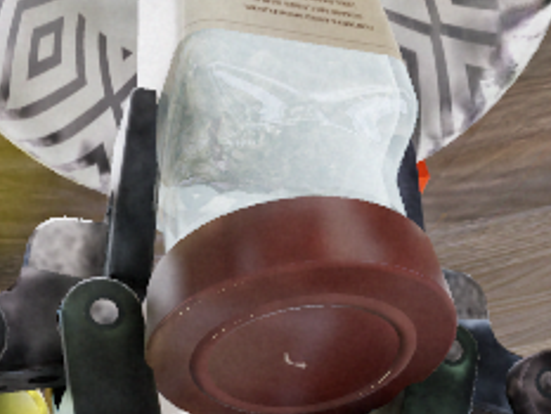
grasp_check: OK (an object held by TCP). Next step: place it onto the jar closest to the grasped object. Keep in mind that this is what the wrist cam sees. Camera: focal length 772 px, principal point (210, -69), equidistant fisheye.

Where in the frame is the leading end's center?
(294, 295)
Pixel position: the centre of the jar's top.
(289, 262)
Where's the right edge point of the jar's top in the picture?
(412, 239)
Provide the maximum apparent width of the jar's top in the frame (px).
249 px
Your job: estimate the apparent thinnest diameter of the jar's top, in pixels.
130 px
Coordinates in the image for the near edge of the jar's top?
(278, 188)
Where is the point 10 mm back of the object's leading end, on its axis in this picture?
(302, 348)
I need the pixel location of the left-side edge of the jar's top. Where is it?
(166, 279)
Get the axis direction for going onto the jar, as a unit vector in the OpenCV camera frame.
[-0.06, -0.54, 0.84]
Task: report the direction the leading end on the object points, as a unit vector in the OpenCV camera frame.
[-0.04, -0.43, 0.90]
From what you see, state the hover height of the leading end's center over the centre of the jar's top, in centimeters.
0.61 cm
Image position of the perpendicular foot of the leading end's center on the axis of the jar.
(294, 295)
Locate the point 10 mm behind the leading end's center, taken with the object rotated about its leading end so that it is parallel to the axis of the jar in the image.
(302, 352)
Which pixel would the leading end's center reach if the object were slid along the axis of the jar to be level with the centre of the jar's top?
(288, 262)
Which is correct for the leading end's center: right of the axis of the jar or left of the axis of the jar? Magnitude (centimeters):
Left, 0.01 cm
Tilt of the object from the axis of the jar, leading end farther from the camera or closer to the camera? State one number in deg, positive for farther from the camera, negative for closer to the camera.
+7
